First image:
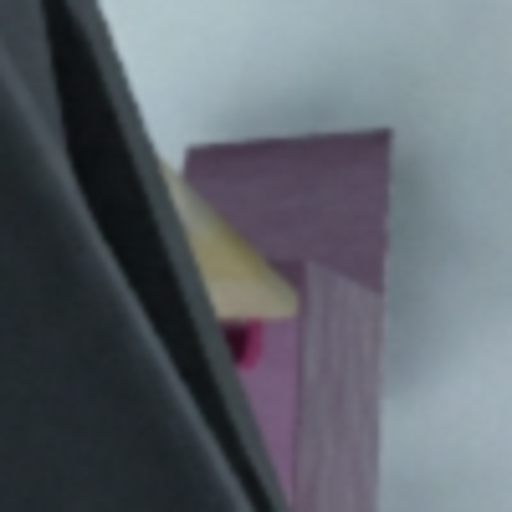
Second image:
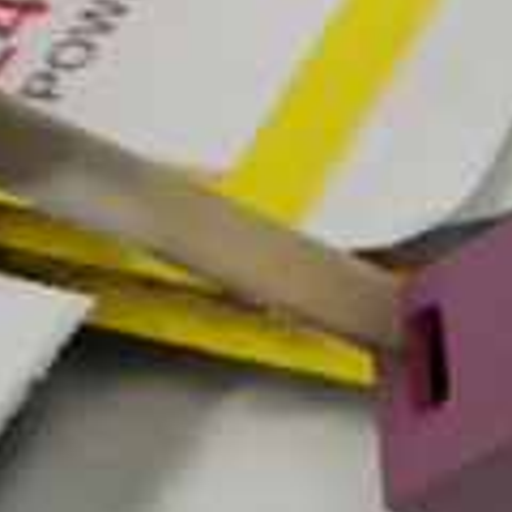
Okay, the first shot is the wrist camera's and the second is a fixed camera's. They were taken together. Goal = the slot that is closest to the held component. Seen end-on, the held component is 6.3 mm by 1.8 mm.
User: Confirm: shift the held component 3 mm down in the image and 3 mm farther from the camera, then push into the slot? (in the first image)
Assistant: No. Swing the held component's rear end 6° down in the image, pivoting on its leading end. Then make that move, and push it straight in.
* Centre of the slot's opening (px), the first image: (186, 337)
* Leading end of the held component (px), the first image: (245, 303)
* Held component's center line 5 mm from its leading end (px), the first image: (223, 282)
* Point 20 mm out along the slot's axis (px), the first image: (71, 297)
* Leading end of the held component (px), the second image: (392, 318)
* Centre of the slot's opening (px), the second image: (426, 359)
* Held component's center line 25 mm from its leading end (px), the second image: (41, 159)
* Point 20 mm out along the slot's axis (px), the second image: (179, 224)
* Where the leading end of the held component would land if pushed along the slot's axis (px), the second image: (400, 323)
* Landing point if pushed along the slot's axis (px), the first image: (248, 304)
